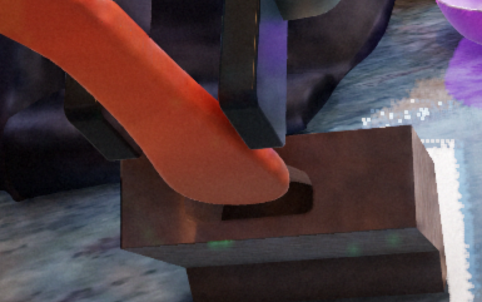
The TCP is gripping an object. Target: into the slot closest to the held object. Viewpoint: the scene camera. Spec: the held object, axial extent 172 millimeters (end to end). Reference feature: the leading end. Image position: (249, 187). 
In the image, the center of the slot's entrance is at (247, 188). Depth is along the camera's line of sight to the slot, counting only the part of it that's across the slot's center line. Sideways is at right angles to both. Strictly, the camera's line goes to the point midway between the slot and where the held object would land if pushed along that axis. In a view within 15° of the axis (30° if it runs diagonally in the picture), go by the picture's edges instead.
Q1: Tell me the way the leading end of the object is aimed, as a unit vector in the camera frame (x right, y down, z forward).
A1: [0.18, 0.24, 0.95]

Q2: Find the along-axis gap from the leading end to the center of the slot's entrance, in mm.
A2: 1 mm

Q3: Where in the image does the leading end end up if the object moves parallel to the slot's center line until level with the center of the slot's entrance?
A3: (251, 188)

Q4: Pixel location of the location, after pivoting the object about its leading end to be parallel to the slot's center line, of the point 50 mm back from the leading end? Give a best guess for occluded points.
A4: (161, 134)

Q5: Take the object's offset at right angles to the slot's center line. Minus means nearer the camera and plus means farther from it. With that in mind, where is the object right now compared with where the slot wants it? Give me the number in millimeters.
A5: -1 mm

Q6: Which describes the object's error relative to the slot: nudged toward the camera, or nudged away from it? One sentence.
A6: It's nudged toward the camera.

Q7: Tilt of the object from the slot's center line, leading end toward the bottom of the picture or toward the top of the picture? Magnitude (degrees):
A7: down, 4 degrees

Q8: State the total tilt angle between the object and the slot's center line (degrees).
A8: 5 degrees
